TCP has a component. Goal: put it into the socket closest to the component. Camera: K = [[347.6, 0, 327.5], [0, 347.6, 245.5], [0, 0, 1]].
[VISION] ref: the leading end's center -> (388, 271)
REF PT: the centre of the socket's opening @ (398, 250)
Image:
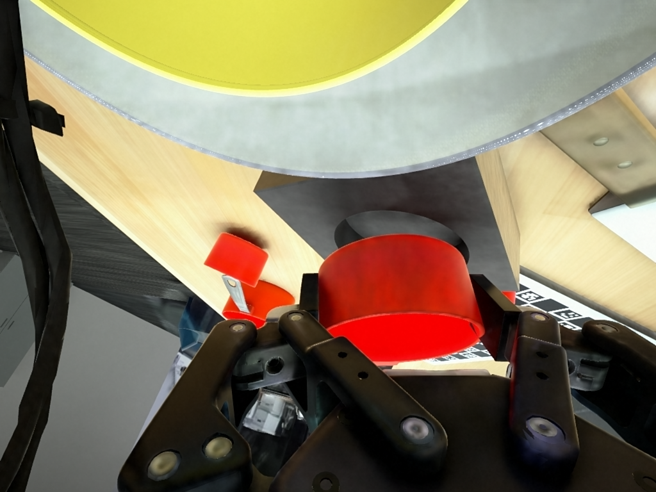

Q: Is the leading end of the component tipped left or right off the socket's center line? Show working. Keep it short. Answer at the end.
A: Leading end at (388, 271)
30 mm back along its center line: (395, 330)
If it were straight, that would be at (376, 329)
The difference has a component of 18.9 px right
At about 2.27 px/mm, that's 18.9 / 2.27 = 8.3 mm
Its rear end leans asin(8.3 / 30) = 16° that way, so its leading end points left
Final answer: Left
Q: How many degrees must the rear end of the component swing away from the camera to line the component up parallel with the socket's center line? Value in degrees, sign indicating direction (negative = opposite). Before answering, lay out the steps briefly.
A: If it were straight, the component would be seen about 64° from end-on
It's seen about 62° from end-on
Its rear end leans 64 - 62 = 2° closer to the camera, so its leading end points farther from the camera
Final answer: +2
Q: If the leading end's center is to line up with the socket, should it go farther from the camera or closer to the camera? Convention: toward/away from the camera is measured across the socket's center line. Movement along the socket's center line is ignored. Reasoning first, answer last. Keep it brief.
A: Leading end at (388, 271), socket at (398, 250)
Gap along the axis ≈ 24.8 mm
Pushed straight in, it lands at (397, 229)
Its miss has a component of 20.4 px closer to the camera
Scale that way ≈ 0.93 px/mm
Offset = 20.4 / 0.93 = 21.9 mm
Final answer: Farther
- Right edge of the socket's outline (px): (466, 264)
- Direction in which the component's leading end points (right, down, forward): [-0.01, -0.85, 0.53]
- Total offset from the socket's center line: 22.0 mm
